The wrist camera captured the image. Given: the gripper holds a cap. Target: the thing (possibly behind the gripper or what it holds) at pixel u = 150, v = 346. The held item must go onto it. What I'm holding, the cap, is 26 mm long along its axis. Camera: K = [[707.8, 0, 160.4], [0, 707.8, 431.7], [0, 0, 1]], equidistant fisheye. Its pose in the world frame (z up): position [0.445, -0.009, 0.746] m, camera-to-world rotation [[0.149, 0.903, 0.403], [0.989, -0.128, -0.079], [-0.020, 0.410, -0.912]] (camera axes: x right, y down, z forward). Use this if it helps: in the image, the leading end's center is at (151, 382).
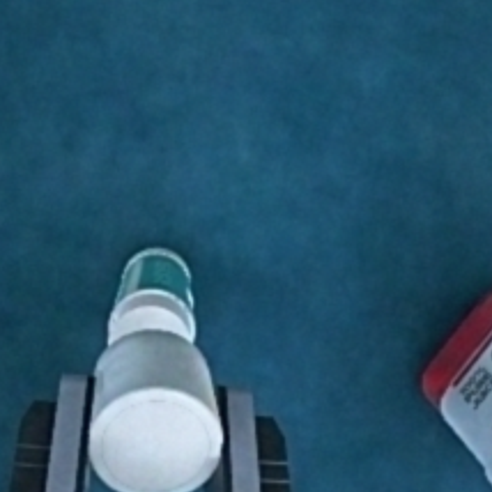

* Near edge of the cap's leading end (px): (157, 328)
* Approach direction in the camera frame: [0.02, -0.41, 0.91]
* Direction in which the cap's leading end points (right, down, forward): [-0.04, -0.53, 0.84]
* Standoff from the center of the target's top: 34.4 mm
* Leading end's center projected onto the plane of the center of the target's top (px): (155, 336)
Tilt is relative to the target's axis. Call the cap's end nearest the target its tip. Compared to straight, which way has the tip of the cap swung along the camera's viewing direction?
Toward the camera
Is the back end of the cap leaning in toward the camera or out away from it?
away
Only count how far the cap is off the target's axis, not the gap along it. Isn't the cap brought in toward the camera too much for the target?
Yes
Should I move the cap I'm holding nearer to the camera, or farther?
I should move it farther.
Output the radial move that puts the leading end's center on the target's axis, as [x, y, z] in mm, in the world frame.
[2.5, -1.9, 0.0]
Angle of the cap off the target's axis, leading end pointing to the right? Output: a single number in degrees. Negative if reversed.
-4
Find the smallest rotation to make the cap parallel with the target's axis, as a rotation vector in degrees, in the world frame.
[2, -8, 0]
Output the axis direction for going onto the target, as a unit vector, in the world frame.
[0.00, 0.00, -1.00]
